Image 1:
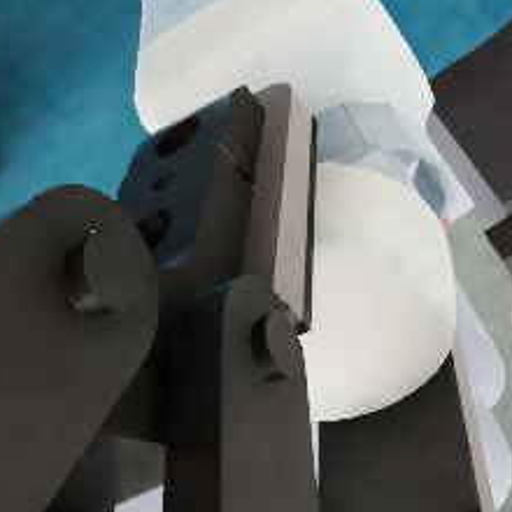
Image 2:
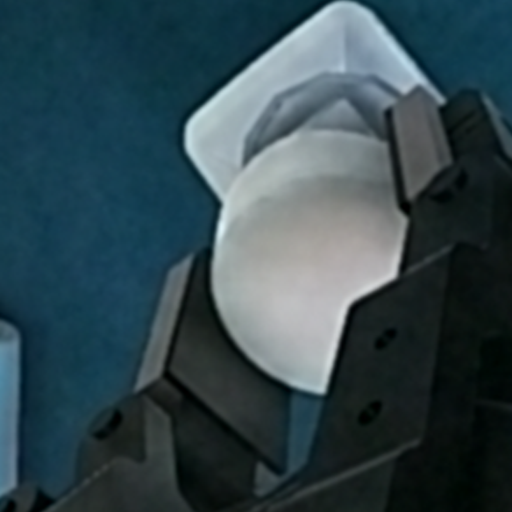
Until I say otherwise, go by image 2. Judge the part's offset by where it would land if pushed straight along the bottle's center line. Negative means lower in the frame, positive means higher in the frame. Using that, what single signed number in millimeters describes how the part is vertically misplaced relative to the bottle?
-9.1 mm

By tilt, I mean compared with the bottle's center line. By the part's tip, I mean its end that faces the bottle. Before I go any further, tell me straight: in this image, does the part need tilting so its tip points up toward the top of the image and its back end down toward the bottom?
No

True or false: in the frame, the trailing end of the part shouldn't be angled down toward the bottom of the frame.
True

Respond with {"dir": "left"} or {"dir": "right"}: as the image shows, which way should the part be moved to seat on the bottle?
{"dir": "right"}

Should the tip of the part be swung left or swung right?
It should be swung right.
